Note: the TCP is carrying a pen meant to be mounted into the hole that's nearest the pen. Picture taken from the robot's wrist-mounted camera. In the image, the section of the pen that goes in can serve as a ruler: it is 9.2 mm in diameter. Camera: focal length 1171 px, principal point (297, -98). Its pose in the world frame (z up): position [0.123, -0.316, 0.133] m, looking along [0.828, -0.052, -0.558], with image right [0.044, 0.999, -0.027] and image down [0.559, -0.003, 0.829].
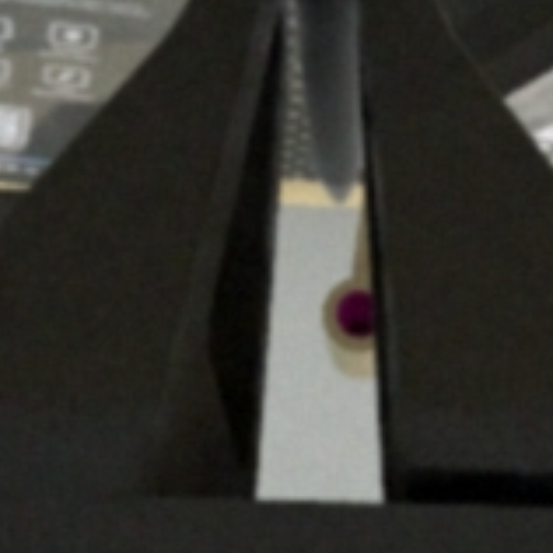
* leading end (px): (339, 201)
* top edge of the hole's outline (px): (358, 293)
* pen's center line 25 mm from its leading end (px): (337, 152)
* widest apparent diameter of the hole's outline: 41 px
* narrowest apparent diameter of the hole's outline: 40 px
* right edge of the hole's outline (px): (379, 313)
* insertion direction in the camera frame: [0.06, 0.56, 0.83]
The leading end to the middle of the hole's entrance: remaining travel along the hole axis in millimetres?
Can't tell exactly from nearly end-on: probably 79 to 111 mm. A look from the side would help.
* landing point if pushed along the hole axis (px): (351, 324)
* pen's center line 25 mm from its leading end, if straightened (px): (335, 149)
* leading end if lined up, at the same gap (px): (350, 188)
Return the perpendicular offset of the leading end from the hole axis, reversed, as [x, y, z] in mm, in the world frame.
[0.0, 1.9, -2.5]
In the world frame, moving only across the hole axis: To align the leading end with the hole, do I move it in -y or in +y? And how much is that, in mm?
+y, 1.9 mm
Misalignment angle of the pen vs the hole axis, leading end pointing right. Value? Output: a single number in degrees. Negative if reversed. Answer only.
-1
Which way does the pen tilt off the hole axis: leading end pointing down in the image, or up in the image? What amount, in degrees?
up, 1°
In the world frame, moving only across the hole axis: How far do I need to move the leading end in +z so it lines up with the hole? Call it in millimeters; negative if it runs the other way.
-2.5
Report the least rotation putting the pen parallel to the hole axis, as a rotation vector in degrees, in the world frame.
[0, -1, 1]
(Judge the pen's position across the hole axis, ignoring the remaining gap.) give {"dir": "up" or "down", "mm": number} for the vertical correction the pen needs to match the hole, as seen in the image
{"dir": "up", "mm": 2.4}
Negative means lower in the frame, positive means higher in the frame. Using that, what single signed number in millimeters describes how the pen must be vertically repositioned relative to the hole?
+2.4 mm
